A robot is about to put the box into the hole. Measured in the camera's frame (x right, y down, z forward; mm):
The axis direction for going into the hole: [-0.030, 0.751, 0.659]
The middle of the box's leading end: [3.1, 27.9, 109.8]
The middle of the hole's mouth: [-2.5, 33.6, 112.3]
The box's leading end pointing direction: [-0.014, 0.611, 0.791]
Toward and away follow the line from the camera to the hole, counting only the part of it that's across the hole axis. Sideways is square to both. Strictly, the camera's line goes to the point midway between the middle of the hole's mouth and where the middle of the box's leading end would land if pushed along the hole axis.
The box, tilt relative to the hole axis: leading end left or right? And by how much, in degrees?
0°
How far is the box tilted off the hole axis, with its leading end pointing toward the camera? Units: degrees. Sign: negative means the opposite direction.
-11
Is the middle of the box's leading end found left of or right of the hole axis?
right
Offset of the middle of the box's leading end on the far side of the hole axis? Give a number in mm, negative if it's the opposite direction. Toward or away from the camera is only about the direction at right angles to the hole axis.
2.1
